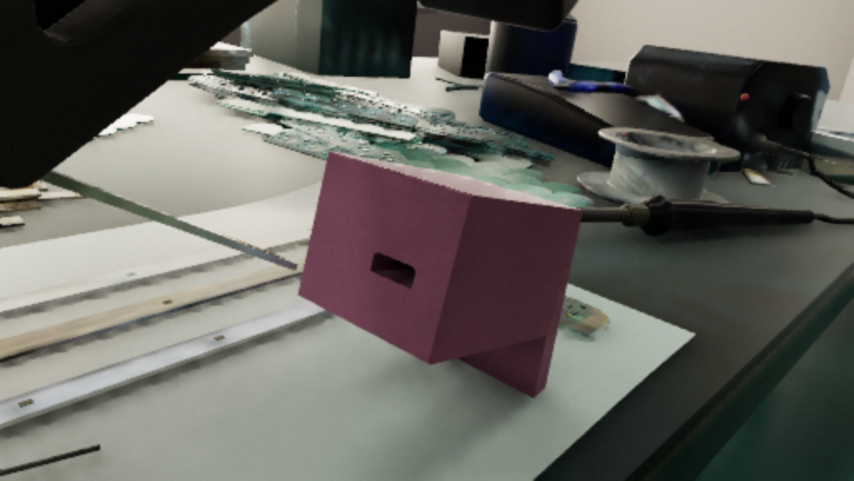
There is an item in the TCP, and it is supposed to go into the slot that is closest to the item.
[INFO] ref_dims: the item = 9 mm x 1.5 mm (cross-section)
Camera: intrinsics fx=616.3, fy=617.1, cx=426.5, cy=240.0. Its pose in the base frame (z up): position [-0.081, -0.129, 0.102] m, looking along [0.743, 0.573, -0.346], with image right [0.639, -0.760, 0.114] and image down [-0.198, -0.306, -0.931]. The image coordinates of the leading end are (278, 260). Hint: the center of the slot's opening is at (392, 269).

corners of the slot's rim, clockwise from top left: (374, 250), (416, 268), (411, 289), (370, 270)
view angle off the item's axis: 35°
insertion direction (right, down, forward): [0.60, 0.01, 0.80]
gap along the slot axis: 24 mm
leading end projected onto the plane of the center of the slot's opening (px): (365, 258)
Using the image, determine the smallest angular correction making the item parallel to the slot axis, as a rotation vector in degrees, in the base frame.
[-3, -17, -12]
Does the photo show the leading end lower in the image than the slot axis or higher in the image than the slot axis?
higher
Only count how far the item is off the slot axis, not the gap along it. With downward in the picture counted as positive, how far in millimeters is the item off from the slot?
-2 mm
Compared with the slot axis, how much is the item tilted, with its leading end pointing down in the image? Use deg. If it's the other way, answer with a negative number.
12
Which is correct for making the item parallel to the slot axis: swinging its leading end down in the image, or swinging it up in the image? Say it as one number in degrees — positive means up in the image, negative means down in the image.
12
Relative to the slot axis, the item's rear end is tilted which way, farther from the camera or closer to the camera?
closer
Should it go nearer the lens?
Yes
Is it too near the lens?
No
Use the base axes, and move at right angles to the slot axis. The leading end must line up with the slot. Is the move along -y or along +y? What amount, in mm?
-y, 8 mm
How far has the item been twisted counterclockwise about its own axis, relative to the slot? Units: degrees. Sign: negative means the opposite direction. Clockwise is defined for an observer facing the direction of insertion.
0
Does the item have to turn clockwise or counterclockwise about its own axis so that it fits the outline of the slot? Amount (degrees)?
0°
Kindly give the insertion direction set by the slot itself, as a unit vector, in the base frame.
[0.97, 0.00, -0.22]
